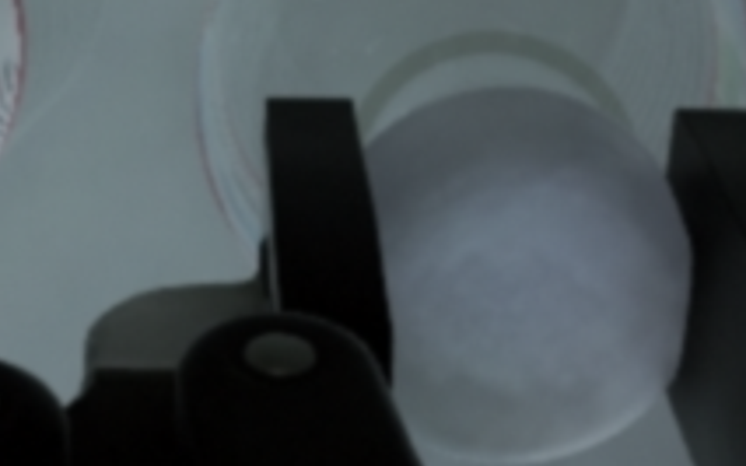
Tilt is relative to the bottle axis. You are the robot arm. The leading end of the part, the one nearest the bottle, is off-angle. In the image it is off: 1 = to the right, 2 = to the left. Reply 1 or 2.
2
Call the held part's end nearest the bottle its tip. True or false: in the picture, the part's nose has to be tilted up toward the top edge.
False
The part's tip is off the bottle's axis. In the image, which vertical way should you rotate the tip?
Down
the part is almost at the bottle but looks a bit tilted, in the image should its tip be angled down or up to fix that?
its tip should be angled down.
